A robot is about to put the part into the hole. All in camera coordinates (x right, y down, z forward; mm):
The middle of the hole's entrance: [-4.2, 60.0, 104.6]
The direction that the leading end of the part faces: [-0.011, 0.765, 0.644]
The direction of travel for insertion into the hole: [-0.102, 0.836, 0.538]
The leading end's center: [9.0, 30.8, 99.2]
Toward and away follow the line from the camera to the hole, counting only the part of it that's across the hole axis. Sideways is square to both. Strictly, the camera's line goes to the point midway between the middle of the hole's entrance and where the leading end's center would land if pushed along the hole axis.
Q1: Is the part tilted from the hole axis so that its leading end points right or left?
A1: right
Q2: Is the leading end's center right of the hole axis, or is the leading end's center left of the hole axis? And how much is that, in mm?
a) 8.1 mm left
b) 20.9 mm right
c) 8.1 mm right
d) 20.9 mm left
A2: c
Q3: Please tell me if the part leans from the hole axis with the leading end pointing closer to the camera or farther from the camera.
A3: farther
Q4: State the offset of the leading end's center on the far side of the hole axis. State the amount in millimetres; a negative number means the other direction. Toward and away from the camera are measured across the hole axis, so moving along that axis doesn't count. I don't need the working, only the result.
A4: 13.0
